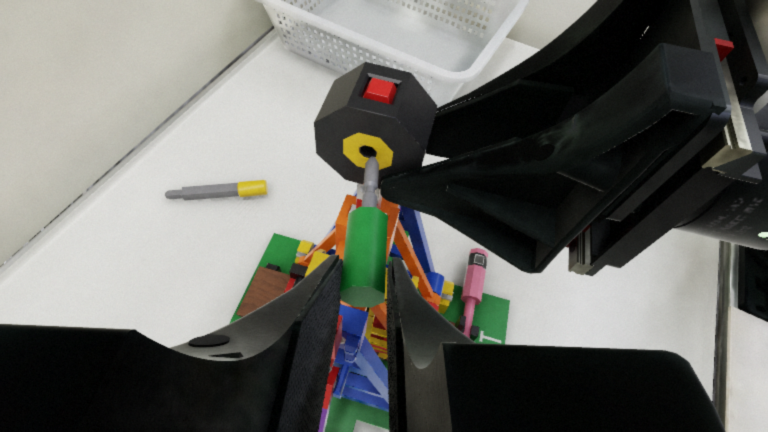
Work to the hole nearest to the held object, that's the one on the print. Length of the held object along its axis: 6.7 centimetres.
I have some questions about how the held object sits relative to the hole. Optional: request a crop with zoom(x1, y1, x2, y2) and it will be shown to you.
zoom(320, 130, 420, 230)
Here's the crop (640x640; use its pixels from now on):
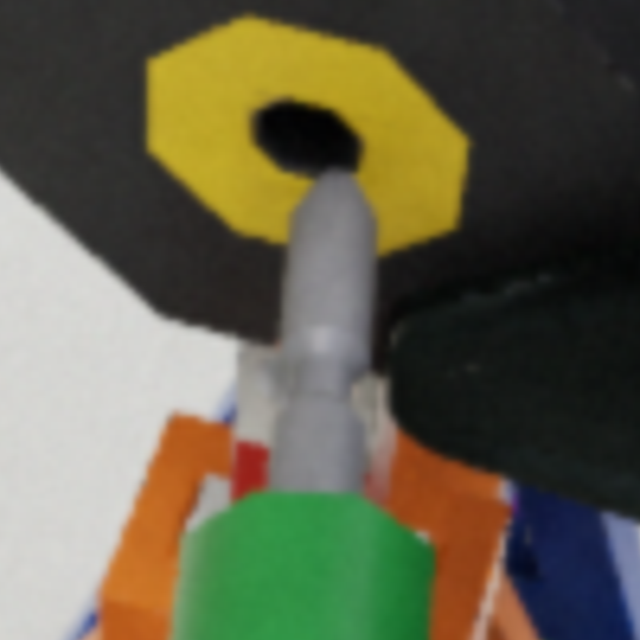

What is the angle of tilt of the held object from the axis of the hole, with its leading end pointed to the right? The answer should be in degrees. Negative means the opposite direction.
-10.3

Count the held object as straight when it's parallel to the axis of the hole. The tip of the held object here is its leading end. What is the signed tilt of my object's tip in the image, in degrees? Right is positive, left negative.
-10.3°

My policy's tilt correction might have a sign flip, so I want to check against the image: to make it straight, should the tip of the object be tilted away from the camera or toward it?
The tip should be tilted toward the camera.

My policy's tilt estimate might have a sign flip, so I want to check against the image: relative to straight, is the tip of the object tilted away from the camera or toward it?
The tip is tilted away from the camera.

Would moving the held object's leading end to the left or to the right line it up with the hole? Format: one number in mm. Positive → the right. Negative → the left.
-3

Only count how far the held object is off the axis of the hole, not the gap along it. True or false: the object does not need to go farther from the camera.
True

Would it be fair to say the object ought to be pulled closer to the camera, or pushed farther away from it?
pulled
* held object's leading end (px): (337, 182)
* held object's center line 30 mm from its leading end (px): (311, 526)
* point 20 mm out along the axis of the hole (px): (223, 373)
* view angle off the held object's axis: 44.0°
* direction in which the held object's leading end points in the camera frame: [0.04, -0.78, 0.62]
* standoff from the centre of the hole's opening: 1 mm
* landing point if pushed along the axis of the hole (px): (342, 167)
